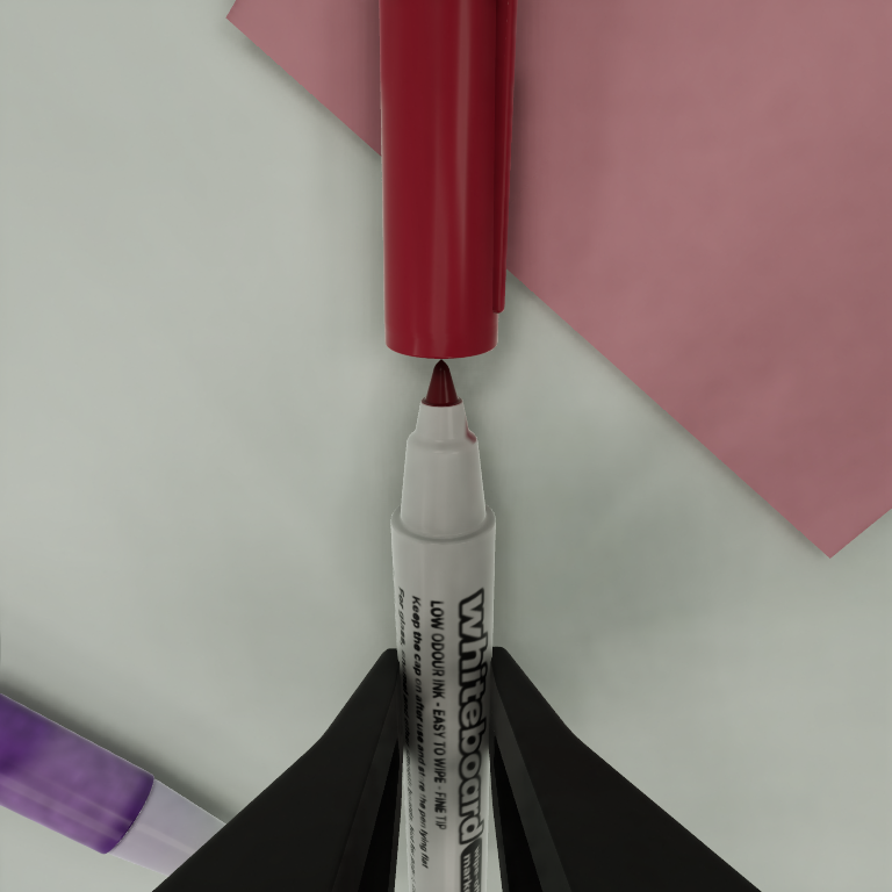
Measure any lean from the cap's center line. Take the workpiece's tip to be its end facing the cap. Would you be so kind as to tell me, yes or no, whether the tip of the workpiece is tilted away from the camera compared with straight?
Yes
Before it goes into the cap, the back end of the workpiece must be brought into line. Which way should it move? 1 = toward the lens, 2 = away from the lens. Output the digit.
2
